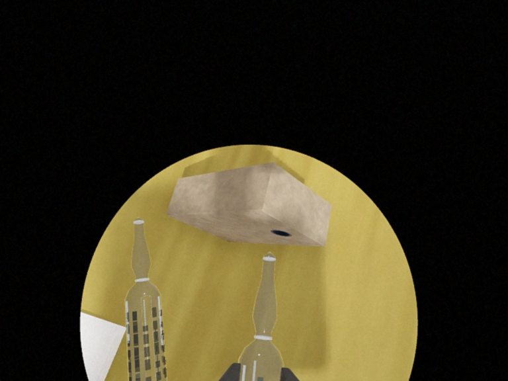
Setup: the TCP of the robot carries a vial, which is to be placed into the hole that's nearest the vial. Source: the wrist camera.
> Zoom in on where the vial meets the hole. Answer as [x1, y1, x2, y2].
[180, 190, 340, 350]
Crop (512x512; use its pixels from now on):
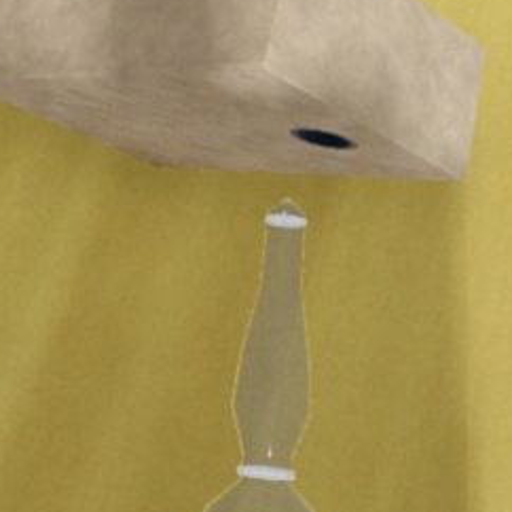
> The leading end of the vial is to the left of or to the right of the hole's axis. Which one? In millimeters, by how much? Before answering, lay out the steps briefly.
Leading end at [287, 197], hole at [323, 139]
Gap along the axis ≈ 8.2 mm
Pushed straight in, it lands at [301, 135]
Its miss has a component of 22.2 px to the left
Scale that way ≈ 7.83 px/mm
Offset = 22.2 / 7.83 = 2.8 mm
So: 2.8 mm left
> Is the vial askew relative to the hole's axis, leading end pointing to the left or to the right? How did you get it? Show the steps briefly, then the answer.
Leading end at [287, 197]
30 mm back along its center line: [267, 454]
If it were straight, that would be at [233, 448]
The difference has a component of 34.6 px to the right
At about 8.63 px/mm, that's 34.6 / 8.63 = 4.0 mm
Its rear end leans asin(4.0 / 30) = 8° that way, so its leading end points to the left
So: Left
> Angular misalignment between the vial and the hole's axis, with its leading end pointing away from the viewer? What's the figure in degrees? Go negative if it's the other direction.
-1
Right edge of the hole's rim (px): [351, 145]
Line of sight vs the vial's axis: 81 degrees
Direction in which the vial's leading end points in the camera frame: [0.09, -0.94, 0.33]
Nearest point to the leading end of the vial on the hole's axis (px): [310, 201]
